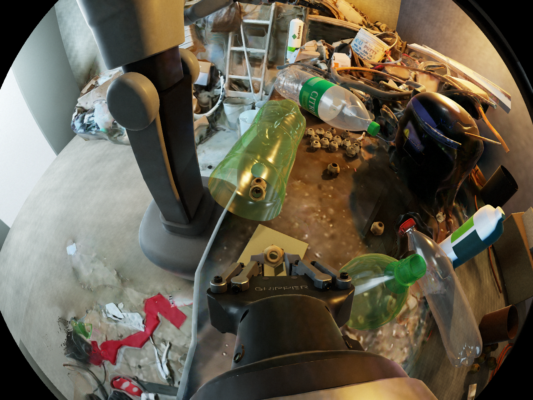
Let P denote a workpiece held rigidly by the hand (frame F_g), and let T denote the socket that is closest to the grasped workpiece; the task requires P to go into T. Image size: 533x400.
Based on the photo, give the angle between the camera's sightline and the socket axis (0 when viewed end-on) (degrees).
18°
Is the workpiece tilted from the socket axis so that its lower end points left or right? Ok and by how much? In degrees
left, 2°
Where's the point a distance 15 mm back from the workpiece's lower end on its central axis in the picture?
(273, 255)
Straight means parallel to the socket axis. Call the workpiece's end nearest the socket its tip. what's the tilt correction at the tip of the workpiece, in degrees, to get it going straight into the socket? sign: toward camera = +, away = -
+14°
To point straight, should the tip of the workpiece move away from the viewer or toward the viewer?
toward
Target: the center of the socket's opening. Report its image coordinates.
(272, 265)
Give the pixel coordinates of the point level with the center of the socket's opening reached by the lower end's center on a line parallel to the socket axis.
(272, 263)
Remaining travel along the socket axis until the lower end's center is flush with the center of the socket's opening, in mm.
Unclear from this far: probably 13 to 40 mm. A closer look would help.
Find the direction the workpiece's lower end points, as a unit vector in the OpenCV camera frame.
[-0.01, 0.39, 0.92]
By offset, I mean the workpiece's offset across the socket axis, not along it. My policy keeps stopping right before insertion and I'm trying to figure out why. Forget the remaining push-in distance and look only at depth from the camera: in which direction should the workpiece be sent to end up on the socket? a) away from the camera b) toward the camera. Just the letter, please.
b
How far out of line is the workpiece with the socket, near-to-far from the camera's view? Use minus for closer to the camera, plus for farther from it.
+2.4 mm
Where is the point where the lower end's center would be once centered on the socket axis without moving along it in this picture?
(273, 258)
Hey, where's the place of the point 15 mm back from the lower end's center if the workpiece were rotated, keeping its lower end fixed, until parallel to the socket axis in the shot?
(273, 252)
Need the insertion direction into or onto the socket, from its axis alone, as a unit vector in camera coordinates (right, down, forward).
[0.00, 0.60, 0.80]
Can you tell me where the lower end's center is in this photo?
(273, 257)
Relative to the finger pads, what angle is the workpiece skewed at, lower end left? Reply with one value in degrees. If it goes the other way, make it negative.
0
